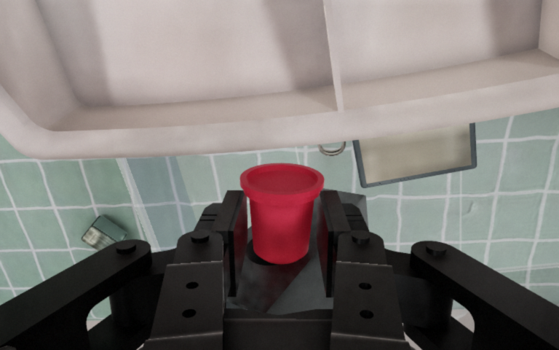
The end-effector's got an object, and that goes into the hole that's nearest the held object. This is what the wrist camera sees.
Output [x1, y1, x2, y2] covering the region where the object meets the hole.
[210, 170, 380, 340]
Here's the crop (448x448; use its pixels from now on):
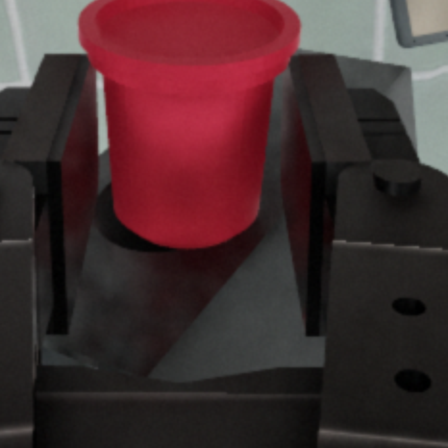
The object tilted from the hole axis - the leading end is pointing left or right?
Left
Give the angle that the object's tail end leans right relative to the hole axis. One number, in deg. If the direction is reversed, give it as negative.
10
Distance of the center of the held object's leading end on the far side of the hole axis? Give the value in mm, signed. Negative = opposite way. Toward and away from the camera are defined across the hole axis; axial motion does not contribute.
-7.2
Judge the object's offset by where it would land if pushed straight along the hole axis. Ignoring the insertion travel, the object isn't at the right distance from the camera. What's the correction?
Move it farther from the camera.
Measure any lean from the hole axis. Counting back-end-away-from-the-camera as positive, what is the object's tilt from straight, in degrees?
4 degrees
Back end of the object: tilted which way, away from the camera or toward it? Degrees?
Away from the camera, 4°
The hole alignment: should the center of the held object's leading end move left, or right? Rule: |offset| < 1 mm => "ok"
Left
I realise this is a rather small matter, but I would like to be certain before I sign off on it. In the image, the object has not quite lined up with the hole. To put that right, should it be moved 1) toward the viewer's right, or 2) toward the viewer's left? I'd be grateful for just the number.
2
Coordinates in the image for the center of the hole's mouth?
[171, 200]
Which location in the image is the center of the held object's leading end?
[186, 215]
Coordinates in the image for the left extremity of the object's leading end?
[117, 219]
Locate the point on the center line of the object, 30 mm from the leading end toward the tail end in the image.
[189, 22]
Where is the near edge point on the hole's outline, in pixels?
[181, 249]
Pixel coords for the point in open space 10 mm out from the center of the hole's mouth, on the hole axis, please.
[160, 144]
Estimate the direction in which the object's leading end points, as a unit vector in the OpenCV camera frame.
[-0.01, 0.93, 0.37]
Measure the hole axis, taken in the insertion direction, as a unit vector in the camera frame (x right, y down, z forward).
[0.16, 0.88, 0.44]
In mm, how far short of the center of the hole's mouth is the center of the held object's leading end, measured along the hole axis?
2.0 mm
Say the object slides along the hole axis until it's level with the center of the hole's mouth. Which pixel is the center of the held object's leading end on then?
[188, 226]
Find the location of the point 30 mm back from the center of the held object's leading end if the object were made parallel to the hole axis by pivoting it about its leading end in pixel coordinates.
[150, 32]
